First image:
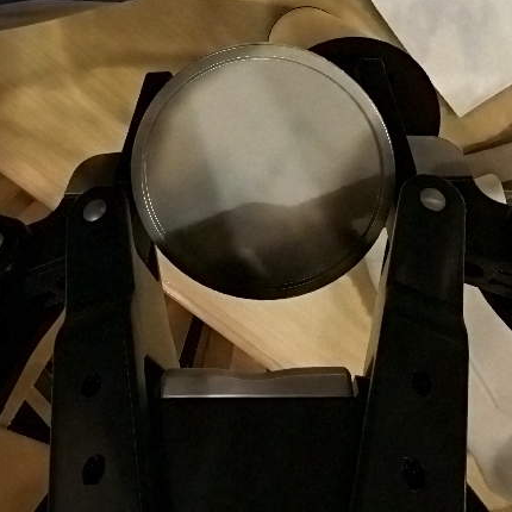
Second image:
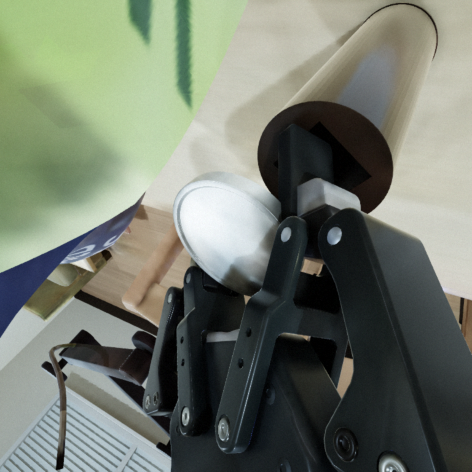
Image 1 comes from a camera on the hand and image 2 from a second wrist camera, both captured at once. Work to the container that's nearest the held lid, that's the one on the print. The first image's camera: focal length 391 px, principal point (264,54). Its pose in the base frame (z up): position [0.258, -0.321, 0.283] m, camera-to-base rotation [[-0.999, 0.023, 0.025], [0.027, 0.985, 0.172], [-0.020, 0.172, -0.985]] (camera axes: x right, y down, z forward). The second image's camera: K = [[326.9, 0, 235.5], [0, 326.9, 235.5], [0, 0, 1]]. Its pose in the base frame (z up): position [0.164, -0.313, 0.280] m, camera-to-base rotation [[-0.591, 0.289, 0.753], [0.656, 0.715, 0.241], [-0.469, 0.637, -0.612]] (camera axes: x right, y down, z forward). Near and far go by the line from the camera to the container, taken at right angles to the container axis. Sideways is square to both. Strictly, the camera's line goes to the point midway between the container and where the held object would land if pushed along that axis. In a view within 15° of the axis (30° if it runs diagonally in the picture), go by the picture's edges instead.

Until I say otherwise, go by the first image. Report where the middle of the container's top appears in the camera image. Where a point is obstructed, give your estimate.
(351,124)

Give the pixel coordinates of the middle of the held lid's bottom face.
(262,164)

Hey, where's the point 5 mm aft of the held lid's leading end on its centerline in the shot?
(261,173)

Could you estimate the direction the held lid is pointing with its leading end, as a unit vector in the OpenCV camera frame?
[0.04, -0.10, 0.99]

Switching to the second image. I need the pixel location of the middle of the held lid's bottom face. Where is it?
(239,234)

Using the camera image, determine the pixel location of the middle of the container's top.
(318,170)

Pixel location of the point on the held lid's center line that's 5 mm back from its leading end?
(232,242)

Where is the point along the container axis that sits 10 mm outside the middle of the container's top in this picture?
(310,183)

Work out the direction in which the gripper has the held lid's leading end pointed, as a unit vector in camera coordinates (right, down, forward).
[0.53, -0.59, 0.62]

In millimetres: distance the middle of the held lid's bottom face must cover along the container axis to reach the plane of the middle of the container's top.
31.2 mm

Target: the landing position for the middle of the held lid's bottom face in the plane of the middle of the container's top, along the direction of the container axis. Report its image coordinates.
(270,191)

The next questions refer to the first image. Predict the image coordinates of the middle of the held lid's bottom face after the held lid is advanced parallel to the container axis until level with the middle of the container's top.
(265,119)

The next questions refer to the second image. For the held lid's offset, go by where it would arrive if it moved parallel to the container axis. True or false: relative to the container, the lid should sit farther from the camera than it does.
False

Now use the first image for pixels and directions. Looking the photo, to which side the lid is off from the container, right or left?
Left

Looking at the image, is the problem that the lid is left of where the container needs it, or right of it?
It's left of it.

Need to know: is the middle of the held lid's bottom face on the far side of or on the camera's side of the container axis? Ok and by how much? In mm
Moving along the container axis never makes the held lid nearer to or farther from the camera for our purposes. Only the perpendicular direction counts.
Camera's side, 8.5 mm
